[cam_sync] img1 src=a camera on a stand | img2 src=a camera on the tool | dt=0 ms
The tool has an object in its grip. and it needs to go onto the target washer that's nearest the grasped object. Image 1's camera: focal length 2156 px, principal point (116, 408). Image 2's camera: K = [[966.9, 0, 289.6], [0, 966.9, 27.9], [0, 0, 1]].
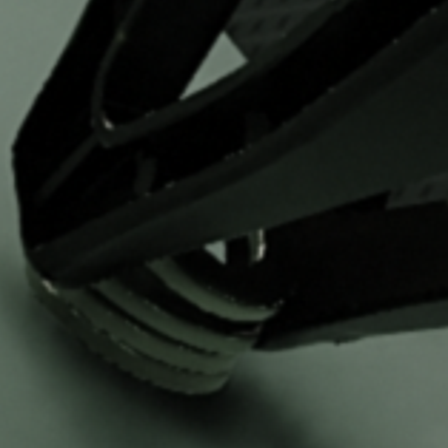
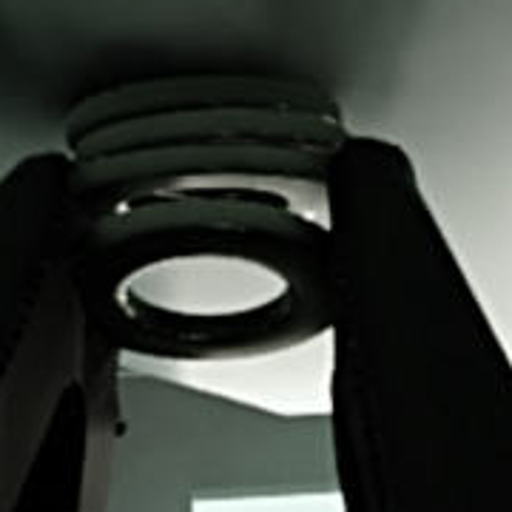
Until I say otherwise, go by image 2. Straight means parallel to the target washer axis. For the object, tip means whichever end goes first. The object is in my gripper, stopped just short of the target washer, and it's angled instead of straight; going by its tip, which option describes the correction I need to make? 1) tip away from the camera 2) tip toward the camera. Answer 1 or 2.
2
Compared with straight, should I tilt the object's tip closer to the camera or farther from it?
Closer to the camera.
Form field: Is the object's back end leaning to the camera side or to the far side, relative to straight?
The back end leans 20° to the camera side.
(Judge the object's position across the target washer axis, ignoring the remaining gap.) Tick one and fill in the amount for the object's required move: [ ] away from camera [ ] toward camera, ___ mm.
Away from camera, 0.6 mm
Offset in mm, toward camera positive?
0.6 mm
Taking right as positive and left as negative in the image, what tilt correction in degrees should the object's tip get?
-2°
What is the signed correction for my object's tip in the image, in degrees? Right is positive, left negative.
-2°
